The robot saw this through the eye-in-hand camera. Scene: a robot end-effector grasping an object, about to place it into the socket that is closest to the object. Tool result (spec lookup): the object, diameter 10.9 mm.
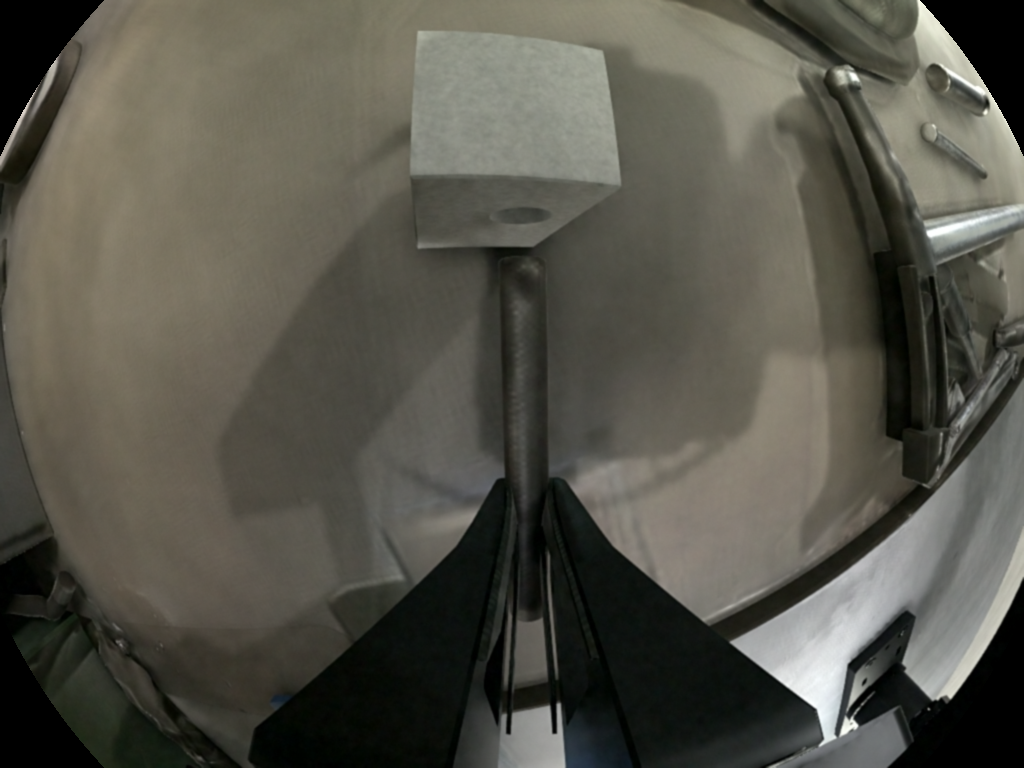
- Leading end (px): [522, 259]
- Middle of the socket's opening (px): [521, 216]
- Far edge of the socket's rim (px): [521, 224]
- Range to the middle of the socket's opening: 9.7 cm
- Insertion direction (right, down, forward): [-0.04, -0.99, -0.16]
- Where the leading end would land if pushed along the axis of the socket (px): [520, 211]
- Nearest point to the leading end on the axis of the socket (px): [522, 262]
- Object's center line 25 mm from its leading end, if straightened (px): [526, 367]
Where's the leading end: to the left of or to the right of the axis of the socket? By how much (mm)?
0.2 mm left
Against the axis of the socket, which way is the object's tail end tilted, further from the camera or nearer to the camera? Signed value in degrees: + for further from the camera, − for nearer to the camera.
0
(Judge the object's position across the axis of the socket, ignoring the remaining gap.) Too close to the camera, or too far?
Too close.
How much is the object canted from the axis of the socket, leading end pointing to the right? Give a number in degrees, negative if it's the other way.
1
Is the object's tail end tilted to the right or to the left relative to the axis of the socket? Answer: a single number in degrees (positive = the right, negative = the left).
-1
